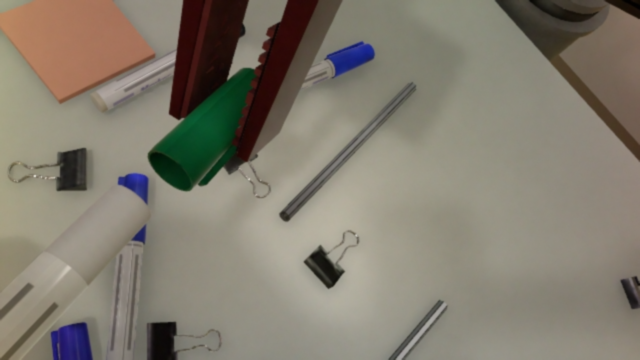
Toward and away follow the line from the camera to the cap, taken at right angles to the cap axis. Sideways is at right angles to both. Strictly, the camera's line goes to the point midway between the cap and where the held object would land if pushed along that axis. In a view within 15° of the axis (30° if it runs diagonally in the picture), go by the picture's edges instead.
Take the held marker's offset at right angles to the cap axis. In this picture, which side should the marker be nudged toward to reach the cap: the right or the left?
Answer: It should be nudged toward the right.
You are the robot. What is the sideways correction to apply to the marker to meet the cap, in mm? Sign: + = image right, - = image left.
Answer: +1.6 mm
